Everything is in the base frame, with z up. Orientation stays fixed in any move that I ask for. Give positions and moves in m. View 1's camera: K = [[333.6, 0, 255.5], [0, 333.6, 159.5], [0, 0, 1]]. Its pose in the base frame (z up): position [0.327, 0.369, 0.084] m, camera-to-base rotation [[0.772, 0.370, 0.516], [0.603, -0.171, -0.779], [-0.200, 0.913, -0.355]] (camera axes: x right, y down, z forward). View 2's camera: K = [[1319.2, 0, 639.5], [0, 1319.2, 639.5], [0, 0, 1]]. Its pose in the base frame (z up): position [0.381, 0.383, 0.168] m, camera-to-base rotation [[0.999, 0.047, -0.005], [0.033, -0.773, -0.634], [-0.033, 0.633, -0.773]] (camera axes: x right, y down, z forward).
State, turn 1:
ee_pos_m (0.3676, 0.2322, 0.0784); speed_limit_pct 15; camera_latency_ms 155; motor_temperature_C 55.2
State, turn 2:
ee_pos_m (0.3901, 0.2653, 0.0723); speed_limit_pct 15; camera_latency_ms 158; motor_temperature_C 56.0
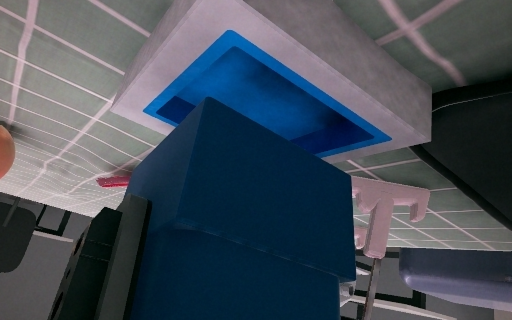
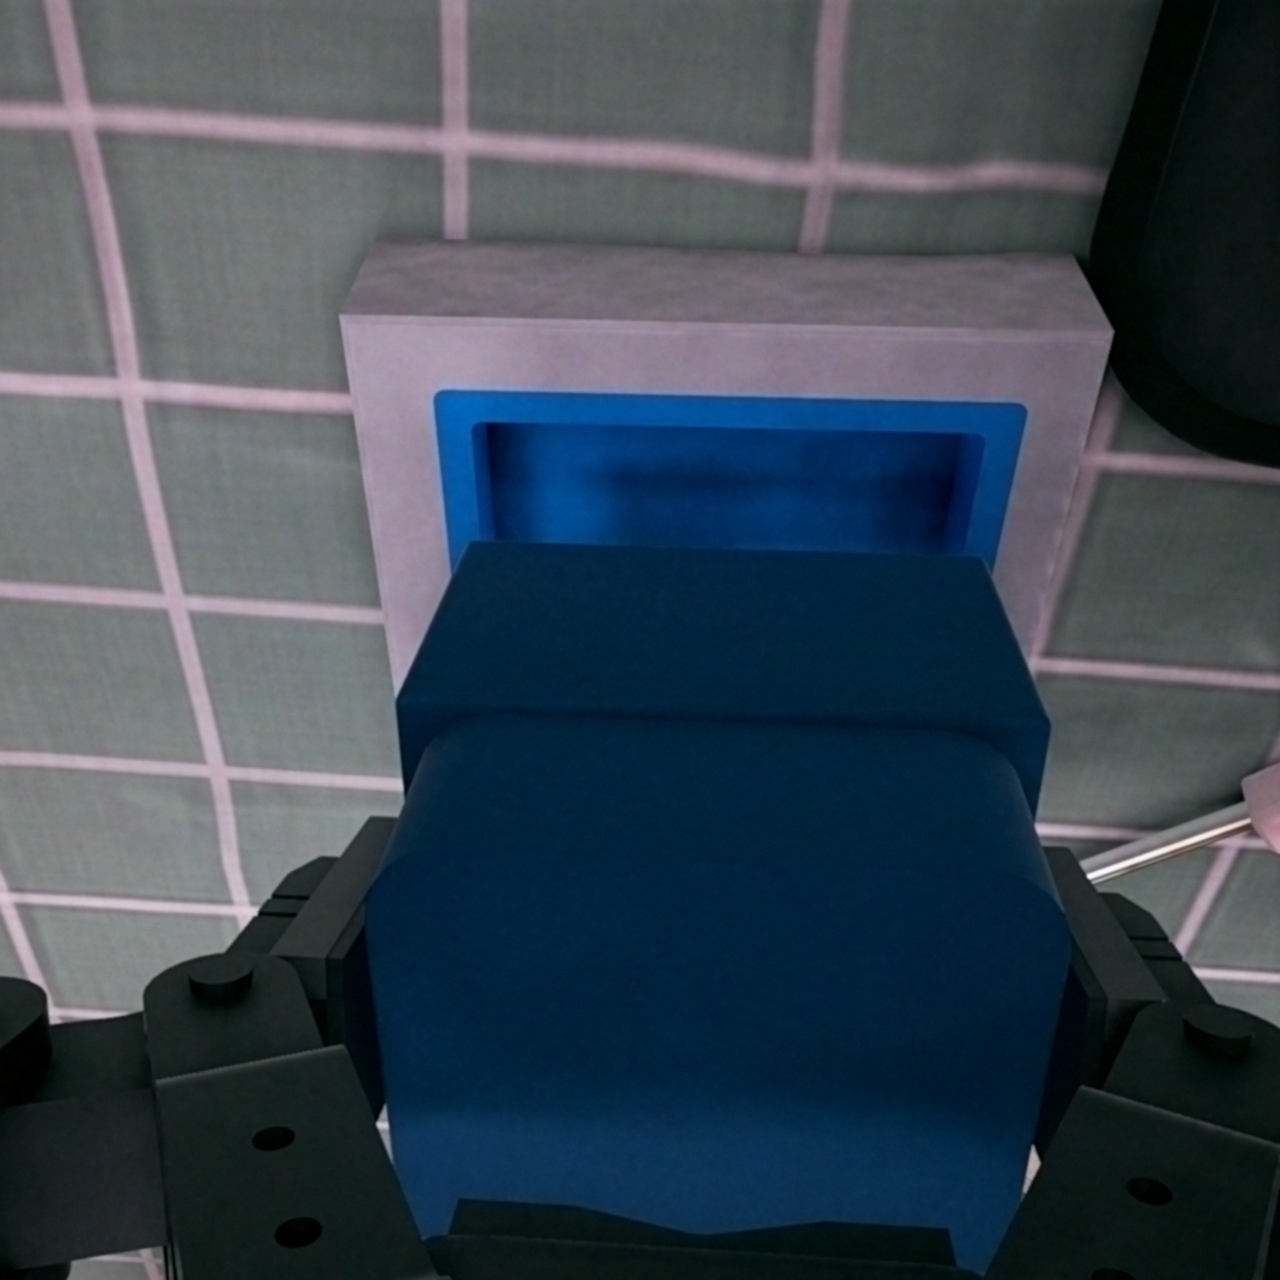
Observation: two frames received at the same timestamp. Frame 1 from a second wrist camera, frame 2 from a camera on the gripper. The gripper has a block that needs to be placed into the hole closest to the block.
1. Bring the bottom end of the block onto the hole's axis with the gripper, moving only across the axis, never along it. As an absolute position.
(0.3900, 0.2728, 0.0723)

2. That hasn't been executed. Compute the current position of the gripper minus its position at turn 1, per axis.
(0.0225, 0.0331, -0.0061)

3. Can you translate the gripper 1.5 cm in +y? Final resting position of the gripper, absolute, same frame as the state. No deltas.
(0.3901, 0.2803, 0.0723)
